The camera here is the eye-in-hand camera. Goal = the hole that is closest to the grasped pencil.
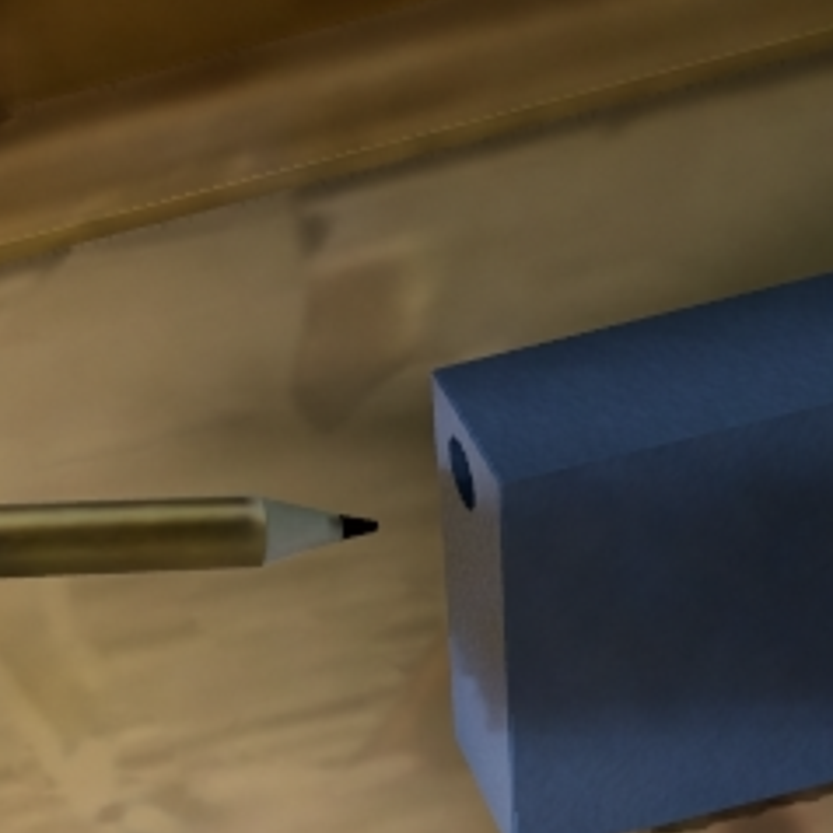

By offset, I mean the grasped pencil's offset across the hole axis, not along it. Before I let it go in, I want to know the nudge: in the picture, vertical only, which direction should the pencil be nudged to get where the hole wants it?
Up

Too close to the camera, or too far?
Too close.

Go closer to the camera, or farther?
Farther.

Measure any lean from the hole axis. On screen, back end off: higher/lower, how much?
Higher, 11°

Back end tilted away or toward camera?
toward
